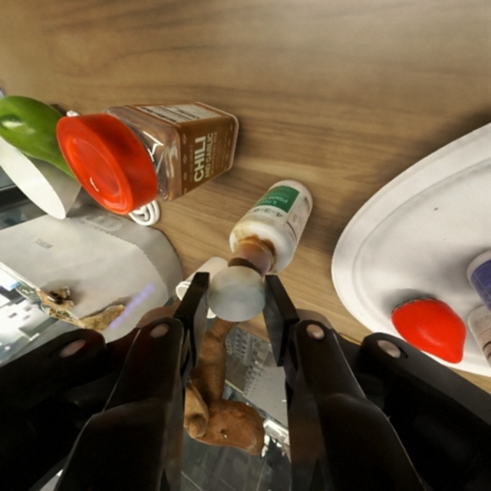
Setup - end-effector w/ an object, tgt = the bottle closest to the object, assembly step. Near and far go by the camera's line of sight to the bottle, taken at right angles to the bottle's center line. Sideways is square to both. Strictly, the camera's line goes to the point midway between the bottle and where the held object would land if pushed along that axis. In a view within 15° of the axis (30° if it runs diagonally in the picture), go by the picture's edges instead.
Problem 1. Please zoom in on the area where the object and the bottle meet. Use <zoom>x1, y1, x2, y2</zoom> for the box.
<zoom>180, 230, 280, 330</zoom>
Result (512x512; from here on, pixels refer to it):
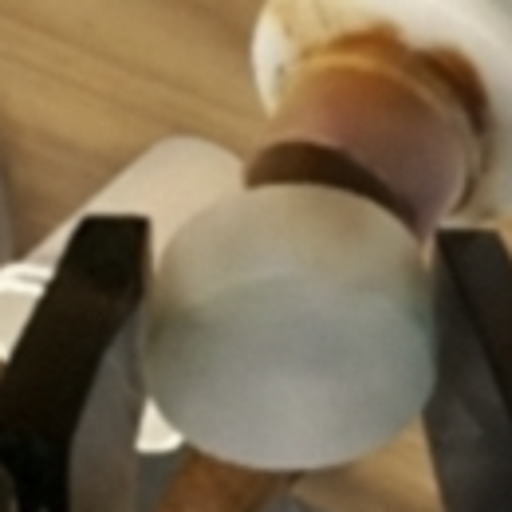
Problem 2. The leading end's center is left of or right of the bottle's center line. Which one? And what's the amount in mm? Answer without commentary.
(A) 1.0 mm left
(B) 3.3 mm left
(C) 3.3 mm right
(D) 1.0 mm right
D
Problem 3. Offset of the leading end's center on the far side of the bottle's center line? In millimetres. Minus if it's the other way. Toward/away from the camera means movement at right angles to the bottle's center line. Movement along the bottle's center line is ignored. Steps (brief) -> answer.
Leading end at (292, 287), bottle at (328, 212)
Gap along the axis ≈ 11.5 mm
Pushed straight on, it lands at (341, 208)
Its miss has a component of 10.4 px toward the camera
Scale that way ≈ 5.6 px/mm
Offset = 10.4 / 5.6 = 1.9 mm
=> -1.9
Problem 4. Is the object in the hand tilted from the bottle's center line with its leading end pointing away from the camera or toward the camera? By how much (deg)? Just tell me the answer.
18° away
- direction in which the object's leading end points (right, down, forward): [-0.04, -0.54, 0.84]
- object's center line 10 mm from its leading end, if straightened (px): (242, 367)
